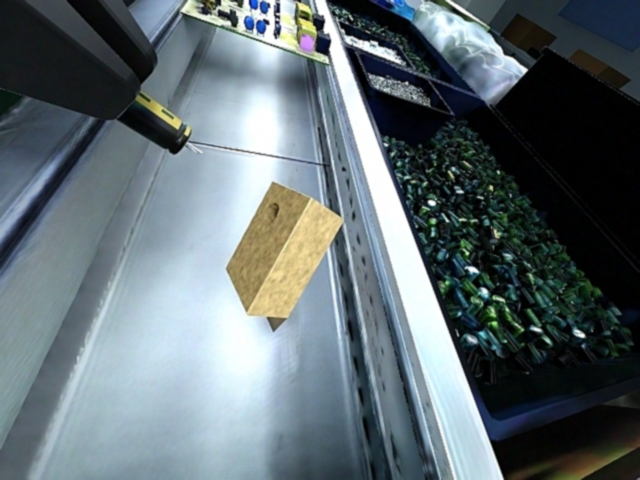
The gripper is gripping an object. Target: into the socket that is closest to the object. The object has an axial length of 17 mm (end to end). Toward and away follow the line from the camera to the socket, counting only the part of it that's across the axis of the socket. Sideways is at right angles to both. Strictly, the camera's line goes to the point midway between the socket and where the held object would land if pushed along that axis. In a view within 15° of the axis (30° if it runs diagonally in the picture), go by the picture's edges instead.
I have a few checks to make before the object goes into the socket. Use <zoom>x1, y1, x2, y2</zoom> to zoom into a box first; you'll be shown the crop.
<zoom>70, 90, 340, 360</zoom>
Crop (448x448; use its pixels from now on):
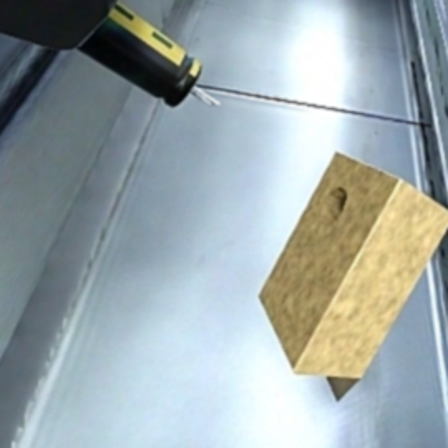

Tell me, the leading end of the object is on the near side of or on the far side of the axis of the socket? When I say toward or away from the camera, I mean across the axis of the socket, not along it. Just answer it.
near side

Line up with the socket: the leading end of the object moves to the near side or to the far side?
far side

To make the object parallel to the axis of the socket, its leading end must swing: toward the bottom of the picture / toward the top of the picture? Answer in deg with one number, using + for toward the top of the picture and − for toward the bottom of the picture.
5

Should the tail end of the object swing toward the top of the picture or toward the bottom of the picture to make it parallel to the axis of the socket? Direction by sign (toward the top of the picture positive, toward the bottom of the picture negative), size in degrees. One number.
-5

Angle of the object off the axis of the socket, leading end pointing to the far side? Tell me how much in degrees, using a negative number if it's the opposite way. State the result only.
4

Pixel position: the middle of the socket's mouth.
[333, 206]

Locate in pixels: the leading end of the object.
[215, 105]

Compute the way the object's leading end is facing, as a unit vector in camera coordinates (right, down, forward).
[0.57, 0.36, 0.74]

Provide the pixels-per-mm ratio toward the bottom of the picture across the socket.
4.2

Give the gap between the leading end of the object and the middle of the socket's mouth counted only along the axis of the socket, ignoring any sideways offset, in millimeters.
30

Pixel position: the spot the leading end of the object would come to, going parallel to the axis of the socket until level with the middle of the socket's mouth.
[356, 186]

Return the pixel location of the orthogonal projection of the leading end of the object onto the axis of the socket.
[193, 137]
